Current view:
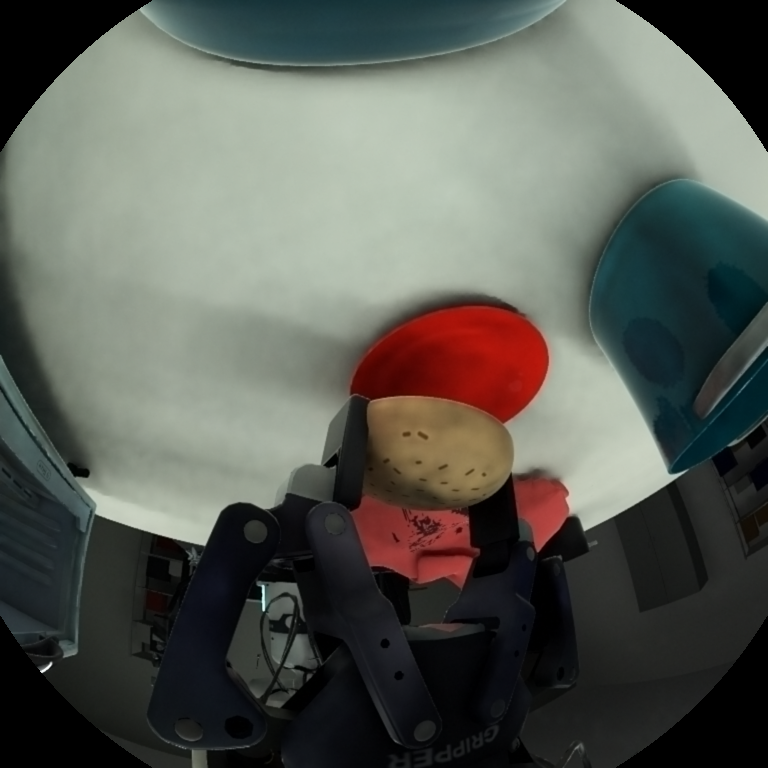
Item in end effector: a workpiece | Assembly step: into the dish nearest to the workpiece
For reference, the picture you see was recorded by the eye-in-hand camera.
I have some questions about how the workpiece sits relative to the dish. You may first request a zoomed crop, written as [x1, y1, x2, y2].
[120, 160, 540, 580]
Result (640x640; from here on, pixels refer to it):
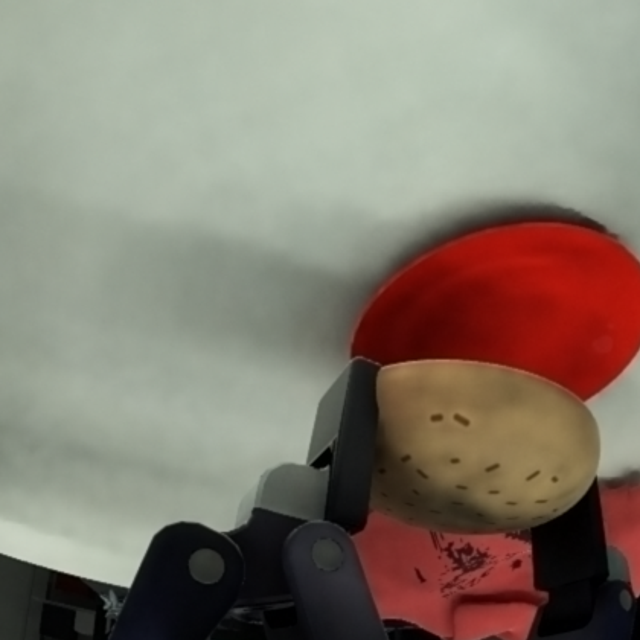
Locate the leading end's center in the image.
(463, 430)
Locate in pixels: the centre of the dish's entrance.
(509, 357)
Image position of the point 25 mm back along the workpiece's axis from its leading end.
(453, 524)
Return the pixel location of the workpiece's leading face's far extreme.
(481, 476)
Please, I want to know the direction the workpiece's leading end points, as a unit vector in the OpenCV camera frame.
[0.15, -0.80, 0.58]
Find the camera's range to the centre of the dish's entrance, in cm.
15.1 cm
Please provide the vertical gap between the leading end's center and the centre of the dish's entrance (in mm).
30.6 mm
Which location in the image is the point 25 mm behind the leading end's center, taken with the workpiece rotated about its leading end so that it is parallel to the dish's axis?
(479, 521)
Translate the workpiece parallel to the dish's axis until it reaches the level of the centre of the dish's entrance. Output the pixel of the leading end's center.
(446, 340)
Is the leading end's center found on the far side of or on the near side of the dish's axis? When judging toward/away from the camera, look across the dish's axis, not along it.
near side
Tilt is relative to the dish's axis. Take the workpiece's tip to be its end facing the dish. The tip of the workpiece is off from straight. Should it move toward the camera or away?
away
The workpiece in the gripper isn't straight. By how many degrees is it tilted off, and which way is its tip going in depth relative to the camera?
2°, tip toward the camera
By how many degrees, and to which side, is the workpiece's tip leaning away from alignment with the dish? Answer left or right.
14 degrees, right
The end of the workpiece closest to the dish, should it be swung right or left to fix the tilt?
It should be swung left.
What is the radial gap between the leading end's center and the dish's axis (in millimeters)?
23.5 mm
